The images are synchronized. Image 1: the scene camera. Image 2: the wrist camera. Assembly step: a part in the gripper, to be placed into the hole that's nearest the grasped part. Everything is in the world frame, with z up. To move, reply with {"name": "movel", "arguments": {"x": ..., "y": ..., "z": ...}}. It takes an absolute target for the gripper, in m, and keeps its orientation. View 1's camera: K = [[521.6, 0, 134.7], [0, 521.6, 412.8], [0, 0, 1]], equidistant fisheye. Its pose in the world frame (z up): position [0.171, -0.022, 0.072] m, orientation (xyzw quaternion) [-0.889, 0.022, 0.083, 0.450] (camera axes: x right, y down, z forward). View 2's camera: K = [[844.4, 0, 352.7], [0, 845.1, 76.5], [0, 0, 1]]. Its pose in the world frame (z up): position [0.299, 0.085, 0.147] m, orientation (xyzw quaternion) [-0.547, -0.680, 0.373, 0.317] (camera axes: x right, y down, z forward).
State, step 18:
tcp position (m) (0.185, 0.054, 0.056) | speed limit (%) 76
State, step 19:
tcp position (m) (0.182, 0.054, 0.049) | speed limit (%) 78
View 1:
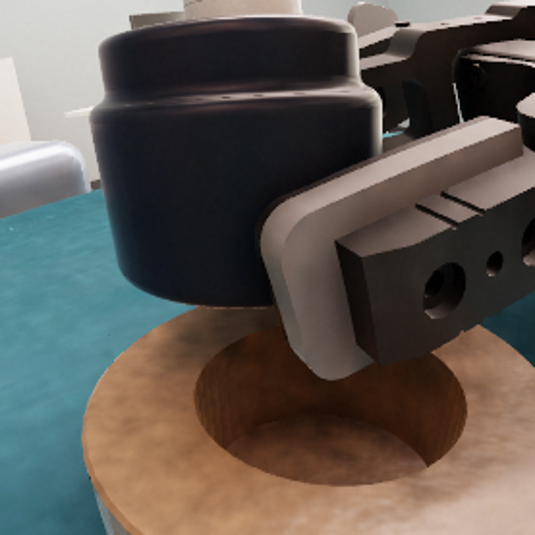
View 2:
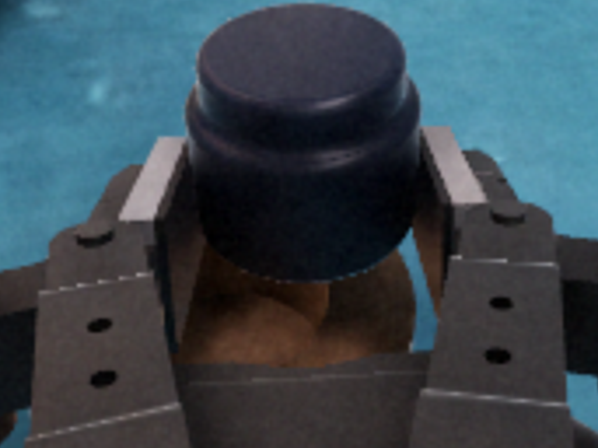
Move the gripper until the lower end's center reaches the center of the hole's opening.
{"name": "movel", "arguments": {"x": 0.191, "y": 0.039, "z": 0.033}}
